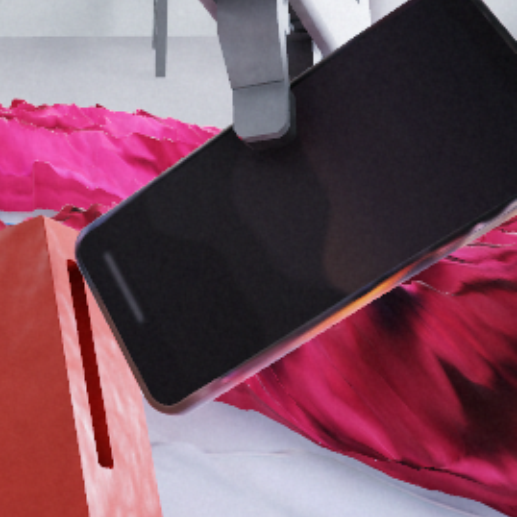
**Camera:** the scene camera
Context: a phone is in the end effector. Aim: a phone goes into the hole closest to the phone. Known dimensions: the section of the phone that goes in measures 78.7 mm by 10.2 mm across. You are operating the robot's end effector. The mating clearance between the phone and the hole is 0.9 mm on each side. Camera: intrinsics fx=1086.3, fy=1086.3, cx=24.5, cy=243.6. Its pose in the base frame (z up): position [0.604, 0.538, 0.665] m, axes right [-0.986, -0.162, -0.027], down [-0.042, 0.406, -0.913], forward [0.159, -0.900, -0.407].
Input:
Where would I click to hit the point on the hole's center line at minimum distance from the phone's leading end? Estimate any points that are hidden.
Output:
(132, 348)
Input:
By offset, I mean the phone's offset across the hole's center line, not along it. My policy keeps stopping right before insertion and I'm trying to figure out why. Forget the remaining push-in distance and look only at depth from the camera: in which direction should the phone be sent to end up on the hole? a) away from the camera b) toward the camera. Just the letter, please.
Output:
a
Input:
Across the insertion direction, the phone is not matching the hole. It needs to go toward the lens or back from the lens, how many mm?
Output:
Back from the lens, 10.8 mm.
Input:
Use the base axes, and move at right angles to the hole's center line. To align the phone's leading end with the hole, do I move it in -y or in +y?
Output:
-y
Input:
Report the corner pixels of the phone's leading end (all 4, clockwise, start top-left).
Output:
(68, 252), (80, 259), (160, 415), (150, 411)
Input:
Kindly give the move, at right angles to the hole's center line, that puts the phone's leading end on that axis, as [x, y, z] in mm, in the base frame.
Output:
[-6.3, -6.1, -10.0]
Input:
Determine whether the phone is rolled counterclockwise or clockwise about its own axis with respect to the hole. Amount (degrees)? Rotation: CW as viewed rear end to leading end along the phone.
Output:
1 deg counterclockwise
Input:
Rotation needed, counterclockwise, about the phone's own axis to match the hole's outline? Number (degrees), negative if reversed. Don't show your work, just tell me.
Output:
-1
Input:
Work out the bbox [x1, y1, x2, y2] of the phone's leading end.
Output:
[68, 252, 160, 415]
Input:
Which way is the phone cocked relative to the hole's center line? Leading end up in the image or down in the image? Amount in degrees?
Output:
16 deg down
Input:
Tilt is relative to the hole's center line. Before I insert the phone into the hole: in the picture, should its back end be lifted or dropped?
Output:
Dropped
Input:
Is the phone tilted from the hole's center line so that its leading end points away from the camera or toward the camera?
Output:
toward
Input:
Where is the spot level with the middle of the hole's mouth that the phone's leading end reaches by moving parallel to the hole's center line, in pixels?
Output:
(70, 344)
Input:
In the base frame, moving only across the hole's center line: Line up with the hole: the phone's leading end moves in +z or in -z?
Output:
-z
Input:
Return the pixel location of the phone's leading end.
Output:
(113, 331)
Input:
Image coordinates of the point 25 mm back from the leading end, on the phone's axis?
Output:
(171, 294)
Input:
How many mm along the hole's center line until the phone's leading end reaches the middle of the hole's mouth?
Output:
18.3 mm
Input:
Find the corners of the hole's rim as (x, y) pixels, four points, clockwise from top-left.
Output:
(65, 257), (81, 263), (114, 469), (98, 467)
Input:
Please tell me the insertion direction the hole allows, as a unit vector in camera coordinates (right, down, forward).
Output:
[-0.82, 0.30, 0.48]
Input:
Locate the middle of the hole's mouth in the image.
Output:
(89, 360)
